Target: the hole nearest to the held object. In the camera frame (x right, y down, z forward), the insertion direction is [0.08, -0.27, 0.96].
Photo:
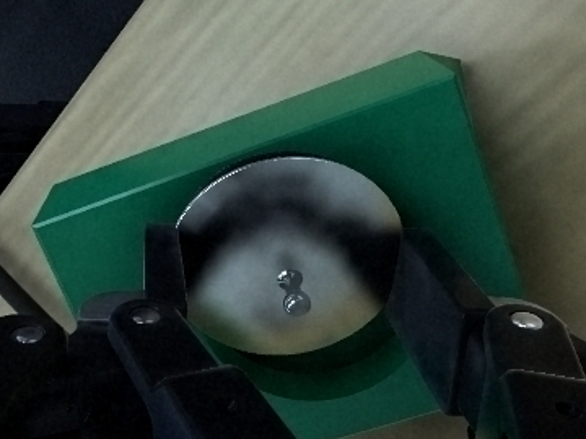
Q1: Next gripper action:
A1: Tilt the held object's back end 11° to the near side, pivoting on its leading end. Move the held object 3.9 mm right and 18.0 mm to the far side. Then slide it straight in.

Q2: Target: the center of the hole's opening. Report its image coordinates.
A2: [312, 299]

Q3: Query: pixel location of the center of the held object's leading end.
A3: [279, 242]

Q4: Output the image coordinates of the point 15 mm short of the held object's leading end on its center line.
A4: [291, 283]

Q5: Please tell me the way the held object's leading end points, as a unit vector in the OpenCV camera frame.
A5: [0.01, -0.44, 0.90]

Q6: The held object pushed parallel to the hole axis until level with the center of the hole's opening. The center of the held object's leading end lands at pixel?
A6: [277, 234]

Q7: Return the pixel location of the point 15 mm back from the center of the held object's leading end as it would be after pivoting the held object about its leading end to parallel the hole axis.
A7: [286, 271]

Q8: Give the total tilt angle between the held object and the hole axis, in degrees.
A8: 11
